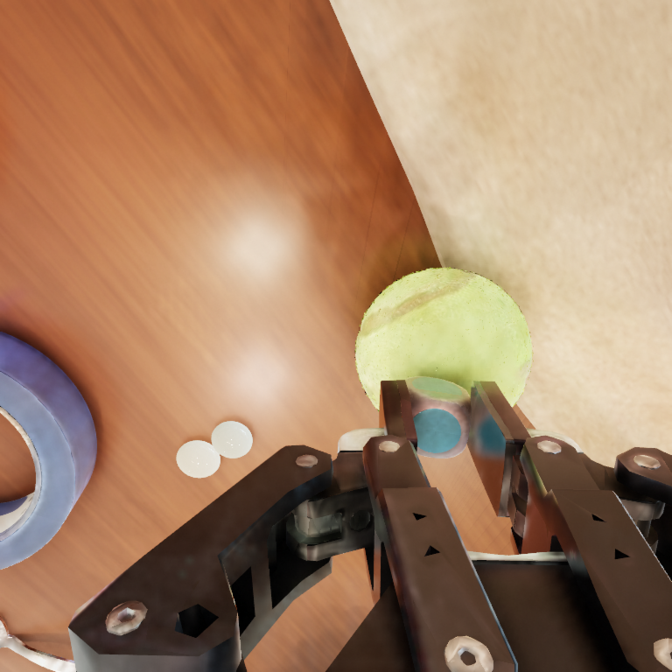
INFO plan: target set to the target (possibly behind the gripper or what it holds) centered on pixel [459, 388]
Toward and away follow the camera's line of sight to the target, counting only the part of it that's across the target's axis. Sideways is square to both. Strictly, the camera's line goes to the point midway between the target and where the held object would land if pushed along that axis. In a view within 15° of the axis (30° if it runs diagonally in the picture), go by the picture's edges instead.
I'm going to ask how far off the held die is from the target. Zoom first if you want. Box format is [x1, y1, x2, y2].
[360, 300, 530, 470]
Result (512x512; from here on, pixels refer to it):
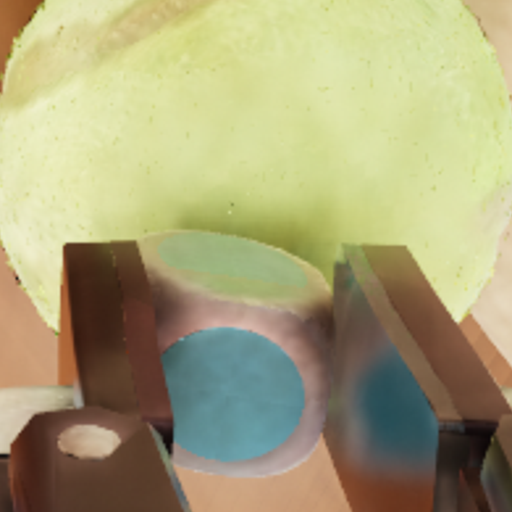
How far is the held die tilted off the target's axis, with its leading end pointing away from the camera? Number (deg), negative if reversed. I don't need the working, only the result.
6
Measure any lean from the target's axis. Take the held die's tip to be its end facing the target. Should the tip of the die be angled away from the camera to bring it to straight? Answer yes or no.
no
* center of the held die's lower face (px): [207, 309]
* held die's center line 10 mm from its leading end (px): [221, 346]
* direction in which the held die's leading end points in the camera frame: [0.02, -0.25, 0.97]
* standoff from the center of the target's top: 1.2 mm
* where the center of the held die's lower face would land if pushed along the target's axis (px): [206, 304]
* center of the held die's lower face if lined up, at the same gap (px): [302, 272]
